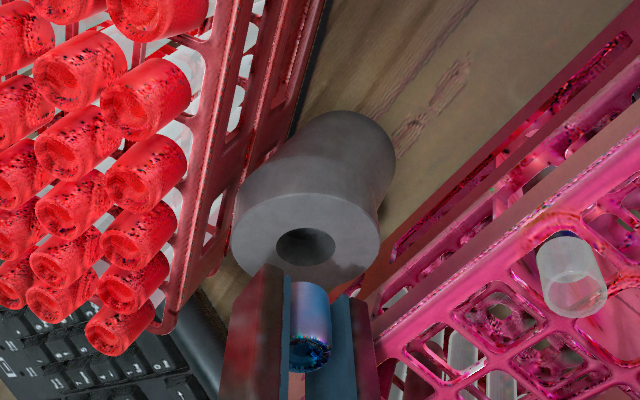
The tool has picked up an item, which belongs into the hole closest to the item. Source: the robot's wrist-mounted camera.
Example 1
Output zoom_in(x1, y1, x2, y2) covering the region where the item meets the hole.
zoom_in(190, 200, 390, 400)
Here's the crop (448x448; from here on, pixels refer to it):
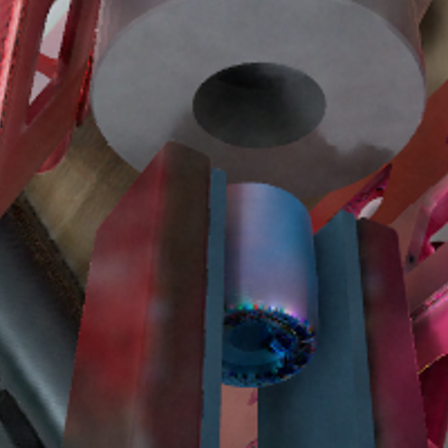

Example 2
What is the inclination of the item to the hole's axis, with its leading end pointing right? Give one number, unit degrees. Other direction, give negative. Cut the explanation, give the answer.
-3

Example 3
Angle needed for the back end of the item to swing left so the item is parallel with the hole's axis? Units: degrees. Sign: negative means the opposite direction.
+3

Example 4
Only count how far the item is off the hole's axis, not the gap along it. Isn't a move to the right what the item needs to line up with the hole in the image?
Yes

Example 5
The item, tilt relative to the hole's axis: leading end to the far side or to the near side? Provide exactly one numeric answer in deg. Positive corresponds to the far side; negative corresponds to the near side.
+10

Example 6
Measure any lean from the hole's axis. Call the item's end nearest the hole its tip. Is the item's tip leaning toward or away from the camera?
It's leaning away from the camera.

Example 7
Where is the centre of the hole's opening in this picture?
(259, 107)

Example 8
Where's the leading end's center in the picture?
(246, 228)

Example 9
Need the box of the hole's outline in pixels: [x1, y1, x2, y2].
[192, 62, 325, 148]

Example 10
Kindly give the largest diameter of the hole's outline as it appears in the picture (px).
133

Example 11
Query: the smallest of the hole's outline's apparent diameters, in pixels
85

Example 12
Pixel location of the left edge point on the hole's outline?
(192, 107)

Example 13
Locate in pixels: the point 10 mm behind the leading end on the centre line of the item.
(249, 291)

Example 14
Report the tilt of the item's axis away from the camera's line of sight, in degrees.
46

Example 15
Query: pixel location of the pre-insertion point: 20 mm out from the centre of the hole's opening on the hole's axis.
(260, 231)

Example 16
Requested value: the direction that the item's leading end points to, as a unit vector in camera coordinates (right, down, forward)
[-0.07, -0.58, 0.81]

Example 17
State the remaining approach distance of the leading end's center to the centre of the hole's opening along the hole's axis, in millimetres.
19.5 mm

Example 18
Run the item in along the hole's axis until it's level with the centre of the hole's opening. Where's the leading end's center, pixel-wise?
(246, 107)

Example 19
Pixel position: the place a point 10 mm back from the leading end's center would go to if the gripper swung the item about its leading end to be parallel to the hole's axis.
(245, 299)
